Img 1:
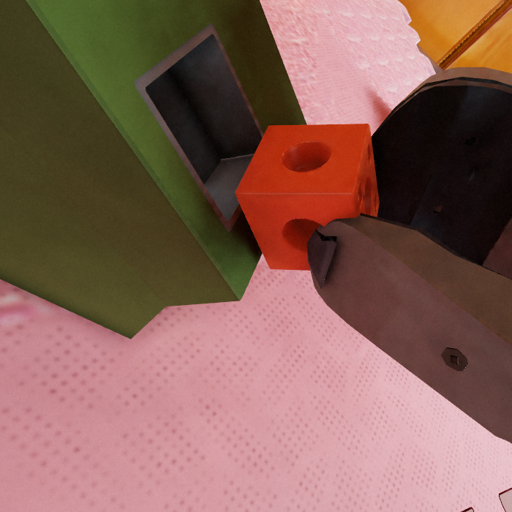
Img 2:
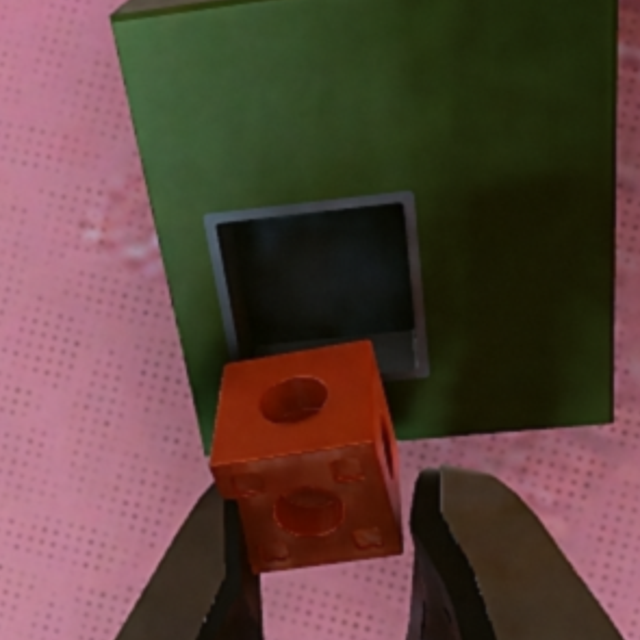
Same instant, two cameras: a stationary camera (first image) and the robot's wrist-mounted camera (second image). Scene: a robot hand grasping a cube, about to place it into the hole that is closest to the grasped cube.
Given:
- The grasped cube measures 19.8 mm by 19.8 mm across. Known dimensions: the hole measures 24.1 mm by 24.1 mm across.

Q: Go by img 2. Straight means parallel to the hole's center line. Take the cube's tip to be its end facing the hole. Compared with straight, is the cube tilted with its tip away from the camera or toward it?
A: It's tilted with its tip toward the camera.
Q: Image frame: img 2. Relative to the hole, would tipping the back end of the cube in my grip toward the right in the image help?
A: No
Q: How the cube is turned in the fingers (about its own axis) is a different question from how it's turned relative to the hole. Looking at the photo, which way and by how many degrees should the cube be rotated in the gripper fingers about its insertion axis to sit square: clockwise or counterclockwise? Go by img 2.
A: clockwise, 9°
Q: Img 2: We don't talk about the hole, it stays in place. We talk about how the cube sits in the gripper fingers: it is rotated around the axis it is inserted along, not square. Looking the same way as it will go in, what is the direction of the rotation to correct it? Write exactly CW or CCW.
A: CW
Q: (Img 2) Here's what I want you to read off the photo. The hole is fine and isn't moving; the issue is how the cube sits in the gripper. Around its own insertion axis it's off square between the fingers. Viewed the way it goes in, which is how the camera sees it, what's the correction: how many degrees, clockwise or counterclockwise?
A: 9 degrees clockwise
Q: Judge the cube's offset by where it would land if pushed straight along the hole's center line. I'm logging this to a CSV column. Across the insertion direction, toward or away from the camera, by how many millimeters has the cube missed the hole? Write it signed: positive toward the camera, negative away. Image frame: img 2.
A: -14.5
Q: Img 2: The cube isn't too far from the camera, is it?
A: Yes, it is.
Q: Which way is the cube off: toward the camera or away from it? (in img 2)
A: Away from the camera, 14.5 mm.
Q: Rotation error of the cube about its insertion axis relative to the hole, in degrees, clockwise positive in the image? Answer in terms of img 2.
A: -6
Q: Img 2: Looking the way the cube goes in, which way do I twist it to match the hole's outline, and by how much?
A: Clockwise, 6°
